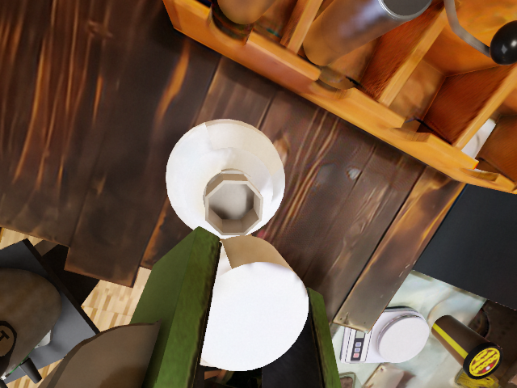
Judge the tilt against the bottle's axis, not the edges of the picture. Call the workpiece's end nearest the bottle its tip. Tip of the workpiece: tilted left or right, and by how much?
Left by 6.7°

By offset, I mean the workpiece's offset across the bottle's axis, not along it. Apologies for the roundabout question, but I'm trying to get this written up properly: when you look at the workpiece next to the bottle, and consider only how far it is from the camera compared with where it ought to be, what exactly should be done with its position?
Move it closer to the camera

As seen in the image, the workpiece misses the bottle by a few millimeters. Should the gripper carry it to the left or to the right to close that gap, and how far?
To the right, 4 mm

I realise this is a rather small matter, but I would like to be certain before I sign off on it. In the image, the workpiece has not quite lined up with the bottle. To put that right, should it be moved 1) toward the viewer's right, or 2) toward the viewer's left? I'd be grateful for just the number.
1

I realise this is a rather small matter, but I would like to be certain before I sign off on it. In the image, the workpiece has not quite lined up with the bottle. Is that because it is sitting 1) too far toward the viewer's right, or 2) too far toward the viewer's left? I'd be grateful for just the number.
2
